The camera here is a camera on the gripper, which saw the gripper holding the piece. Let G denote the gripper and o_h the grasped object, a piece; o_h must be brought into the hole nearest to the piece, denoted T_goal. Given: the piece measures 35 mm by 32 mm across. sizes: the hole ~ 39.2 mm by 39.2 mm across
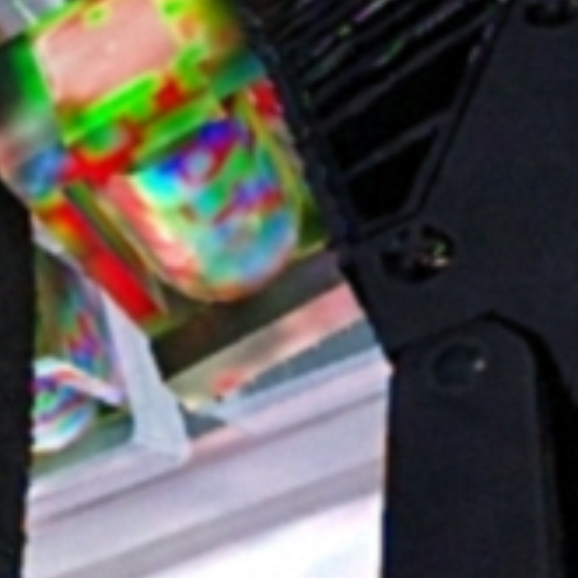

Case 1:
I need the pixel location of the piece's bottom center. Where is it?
(260, 275)
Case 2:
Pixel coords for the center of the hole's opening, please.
(269, 255)
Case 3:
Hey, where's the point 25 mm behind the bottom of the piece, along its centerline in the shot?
(195, 180)
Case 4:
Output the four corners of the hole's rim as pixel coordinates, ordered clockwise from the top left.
(123, 193), (345, 99), (437, 326), (188, 421)
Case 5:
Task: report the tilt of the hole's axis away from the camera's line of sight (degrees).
23
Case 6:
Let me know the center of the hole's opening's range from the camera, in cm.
18.2 cm
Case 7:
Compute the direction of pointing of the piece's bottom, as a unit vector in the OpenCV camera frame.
[0.37, 0.57, 0.74]
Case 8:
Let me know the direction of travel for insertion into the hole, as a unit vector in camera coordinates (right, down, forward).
[0.30, 0.37, 0.88]
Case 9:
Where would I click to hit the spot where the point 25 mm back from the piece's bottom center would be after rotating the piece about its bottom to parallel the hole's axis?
(207, 221)
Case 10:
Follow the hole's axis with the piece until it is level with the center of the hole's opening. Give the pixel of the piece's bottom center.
(282, 298)
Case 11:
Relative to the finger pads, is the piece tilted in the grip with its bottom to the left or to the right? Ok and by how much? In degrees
0 degrees
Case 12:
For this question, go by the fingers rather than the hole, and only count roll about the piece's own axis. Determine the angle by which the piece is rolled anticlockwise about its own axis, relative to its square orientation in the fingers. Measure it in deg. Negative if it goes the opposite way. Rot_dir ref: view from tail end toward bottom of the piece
8
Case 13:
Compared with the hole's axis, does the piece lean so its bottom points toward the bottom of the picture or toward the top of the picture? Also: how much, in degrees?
14 degrees down
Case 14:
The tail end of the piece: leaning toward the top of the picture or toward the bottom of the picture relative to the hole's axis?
up
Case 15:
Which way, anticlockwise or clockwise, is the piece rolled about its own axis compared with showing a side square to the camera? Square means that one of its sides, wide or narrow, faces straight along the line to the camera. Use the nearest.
clockwise
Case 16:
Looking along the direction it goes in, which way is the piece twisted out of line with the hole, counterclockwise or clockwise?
It's twisted 9° counterclockwise out of line.
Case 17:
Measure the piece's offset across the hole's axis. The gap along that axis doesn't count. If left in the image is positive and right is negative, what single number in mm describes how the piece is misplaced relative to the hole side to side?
-1.9 mm
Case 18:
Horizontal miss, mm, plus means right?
1.9 mm
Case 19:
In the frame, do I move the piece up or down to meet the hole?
up
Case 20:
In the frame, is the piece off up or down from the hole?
down
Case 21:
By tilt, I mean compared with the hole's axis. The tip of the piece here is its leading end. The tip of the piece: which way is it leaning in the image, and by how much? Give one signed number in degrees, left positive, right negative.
-4°
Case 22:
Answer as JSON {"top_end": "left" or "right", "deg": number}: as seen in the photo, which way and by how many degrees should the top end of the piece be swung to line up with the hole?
{"top_end": "right", "deg": 4}
